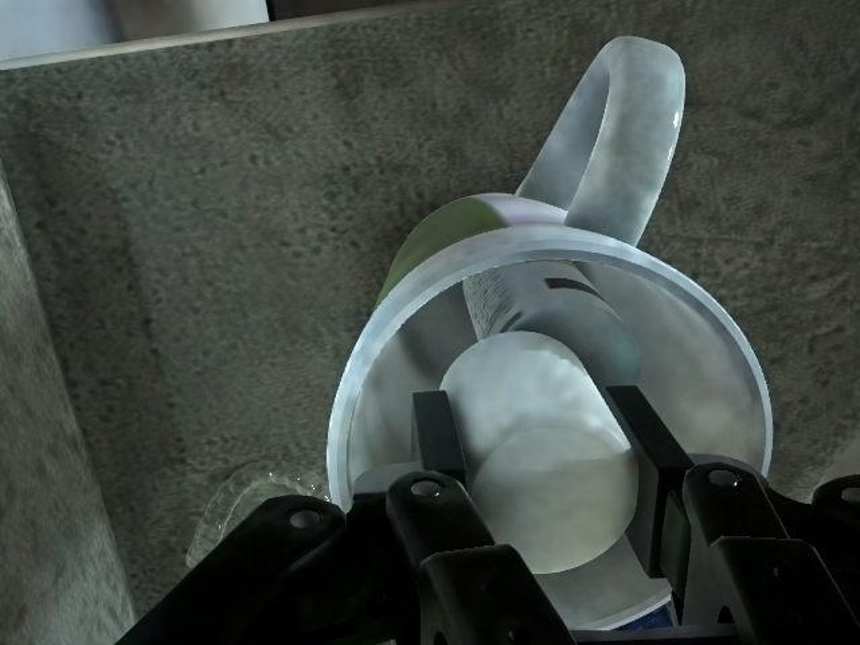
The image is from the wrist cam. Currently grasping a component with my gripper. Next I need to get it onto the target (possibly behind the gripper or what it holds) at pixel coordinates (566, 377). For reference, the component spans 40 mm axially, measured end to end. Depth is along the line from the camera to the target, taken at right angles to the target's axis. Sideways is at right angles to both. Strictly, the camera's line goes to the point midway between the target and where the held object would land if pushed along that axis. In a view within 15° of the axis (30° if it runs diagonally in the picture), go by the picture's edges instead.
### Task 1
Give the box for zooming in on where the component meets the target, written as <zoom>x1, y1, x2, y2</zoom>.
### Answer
<zoom>280, 190, 680, 590</zoom>
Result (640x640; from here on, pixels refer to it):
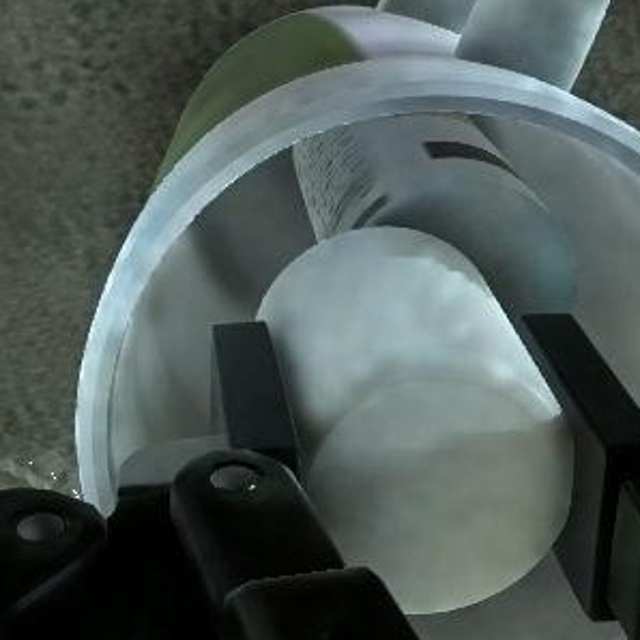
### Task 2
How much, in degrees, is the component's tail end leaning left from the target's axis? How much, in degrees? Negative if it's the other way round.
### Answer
-1.0
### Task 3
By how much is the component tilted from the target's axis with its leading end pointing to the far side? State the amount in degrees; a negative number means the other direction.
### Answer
-1.4
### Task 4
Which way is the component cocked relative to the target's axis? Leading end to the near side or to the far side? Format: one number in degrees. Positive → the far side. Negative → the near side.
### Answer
-1.4
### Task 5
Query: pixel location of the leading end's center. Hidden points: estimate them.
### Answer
[374, 341]
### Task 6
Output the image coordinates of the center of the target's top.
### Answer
[459, 299]
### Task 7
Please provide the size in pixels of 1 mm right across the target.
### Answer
7.1
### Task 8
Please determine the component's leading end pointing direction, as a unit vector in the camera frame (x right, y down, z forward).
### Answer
[-0.06, -0.33, 0.94]
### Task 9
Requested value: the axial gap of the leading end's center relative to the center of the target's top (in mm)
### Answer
4.8
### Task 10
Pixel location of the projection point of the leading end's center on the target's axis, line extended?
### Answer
[466, 312]
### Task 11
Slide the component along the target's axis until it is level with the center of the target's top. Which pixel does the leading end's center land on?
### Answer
[369, 327]
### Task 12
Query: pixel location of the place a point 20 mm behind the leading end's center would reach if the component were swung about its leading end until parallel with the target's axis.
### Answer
[396, 407]
